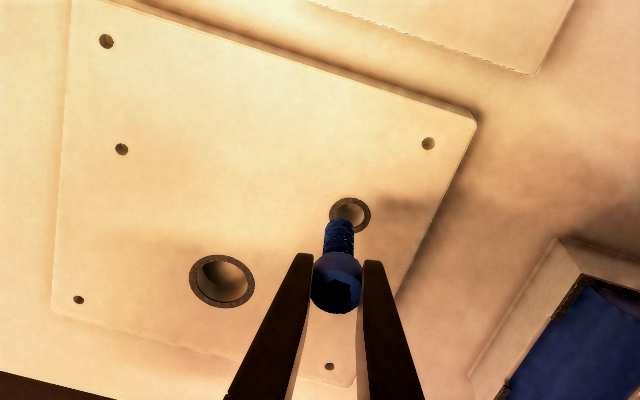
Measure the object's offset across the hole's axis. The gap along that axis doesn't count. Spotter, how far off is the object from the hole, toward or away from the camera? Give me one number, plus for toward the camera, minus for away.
+2.0 mm
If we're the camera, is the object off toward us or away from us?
toward us
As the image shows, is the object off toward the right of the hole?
No
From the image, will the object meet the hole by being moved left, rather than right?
No
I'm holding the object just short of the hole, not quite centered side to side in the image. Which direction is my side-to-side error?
Leftward.
